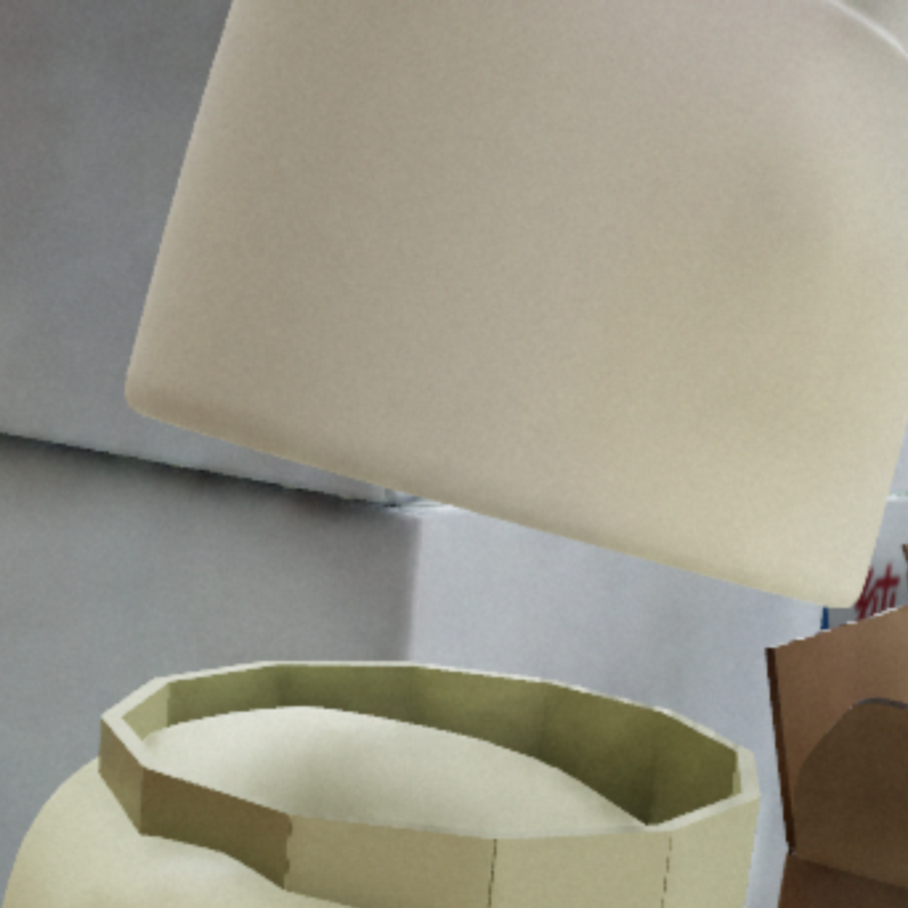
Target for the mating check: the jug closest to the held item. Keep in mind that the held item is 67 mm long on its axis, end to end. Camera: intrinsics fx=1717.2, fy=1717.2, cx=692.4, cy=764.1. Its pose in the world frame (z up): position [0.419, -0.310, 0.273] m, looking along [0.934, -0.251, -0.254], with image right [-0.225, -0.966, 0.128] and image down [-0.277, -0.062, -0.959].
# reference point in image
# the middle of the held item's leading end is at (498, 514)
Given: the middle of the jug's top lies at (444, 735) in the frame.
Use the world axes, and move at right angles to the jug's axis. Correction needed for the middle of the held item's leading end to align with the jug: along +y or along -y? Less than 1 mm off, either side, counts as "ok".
+y

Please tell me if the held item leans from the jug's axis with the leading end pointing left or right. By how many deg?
9° left

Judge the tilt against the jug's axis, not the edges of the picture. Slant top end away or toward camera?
toward

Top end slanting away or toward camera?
away

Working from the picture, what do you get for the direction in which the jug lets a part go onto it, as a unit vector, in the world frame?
[0.00, 0.00, -1.00]

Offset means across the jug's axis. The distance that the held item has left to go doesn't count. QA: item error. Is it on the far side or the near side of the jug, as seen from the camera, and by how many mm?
Far side, 2.2 mm

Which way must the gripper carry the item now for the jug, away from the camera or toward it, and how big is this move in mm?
Toward the camera, 2.2 mm.

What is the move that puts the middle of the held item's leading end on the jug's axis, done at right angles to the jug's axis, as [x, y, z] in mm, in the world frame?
[-1.9, 2.8, 0.0]

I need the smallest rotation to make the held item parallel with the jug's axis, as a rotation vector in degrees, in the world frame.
[-10, -5, 0]

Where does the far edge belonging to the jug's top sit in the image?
(453, 666)

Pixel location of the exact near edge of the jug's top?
(431, 835)

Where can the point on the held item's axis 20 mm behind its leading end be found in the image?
(565, 260)

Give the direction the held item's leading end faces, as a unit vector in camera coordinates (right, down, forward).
[-0.27, 0.96, 0.12]

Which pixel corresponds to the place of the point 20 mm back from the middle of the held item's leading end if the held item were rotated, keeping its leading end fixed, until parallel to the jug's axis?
(525, 249)

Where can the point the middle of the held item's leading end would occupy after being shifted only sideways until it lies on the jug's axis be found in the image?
(465, 514)
